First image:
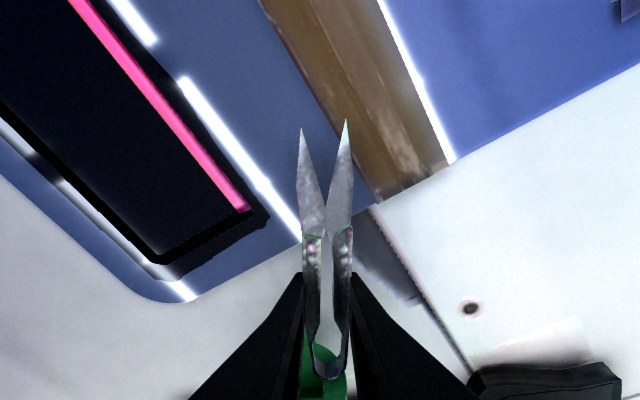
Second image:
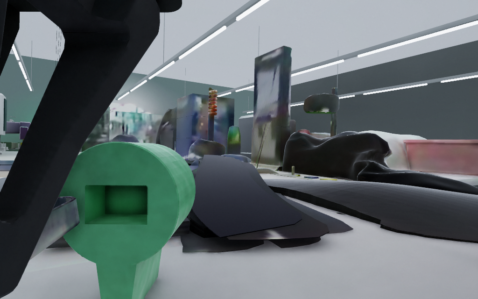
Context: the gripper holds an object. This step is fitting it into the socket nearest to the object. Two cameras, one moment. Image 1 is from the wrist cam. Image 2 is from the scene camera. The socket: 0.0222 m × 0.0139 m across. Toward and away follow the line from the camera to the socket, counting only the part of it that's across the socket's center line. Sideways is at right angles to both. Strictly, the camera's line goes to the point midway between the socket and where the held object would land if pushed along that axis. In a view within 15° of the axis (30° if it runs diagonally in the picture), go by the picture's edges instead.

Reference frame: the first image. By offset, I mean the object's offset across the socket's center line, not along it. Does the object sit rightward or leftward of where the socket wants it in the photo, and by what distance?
Rightward, 14 mm
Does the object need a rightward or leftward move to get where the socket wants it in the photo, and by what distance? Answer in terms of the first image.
Leftward, 14 mm
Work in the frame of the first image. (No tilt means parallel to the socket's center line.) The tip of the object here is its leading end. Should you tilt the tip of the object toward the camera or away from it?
away
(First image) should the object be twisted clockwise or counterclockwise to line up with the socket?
clockwise
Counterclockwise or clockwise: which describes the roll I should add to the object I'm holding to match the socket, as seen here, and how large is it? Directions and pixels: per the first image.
Clockwise, 6°.
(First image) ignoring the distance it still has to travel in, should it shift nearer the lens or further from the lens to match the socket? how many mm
further from the lens, 1 mm
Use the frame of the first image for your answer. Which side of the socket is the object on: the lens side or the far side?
the lens side
